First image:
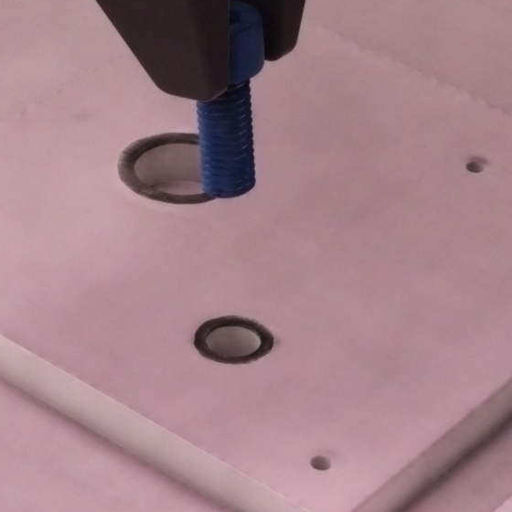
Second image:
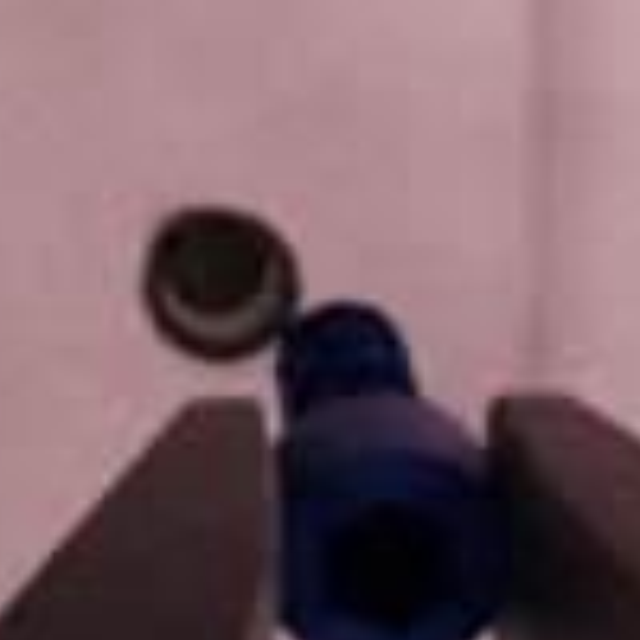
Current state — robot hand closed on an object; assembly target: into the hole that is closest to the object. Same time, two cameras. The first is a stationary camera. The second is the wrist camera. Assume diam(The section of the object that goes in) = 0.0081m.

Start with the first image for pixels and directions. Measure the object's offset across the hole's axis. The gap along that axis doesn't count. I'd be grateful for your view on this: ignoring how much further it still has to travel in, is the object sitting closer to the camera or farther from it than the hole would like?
closer
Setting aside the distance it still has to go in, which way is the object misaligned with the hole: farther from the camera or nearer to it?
Nearer
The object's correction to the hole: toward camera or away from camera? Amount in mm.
Away from camera, 6.2 mm.
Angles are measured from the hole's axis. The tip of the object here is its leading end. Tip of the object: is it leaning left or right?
Right.
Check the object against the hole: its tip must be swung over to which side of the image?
Left
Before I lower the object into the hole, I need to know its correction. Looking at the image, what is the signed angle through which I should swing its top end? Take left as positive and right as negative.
-6°
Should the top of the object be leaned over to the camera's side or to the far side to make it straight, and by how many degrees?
To the camera's side, 5 degrees.
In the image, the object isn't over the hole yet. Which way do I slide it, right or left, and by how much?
Right, 2.0 mm
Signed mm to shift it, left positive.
-2.0 mm
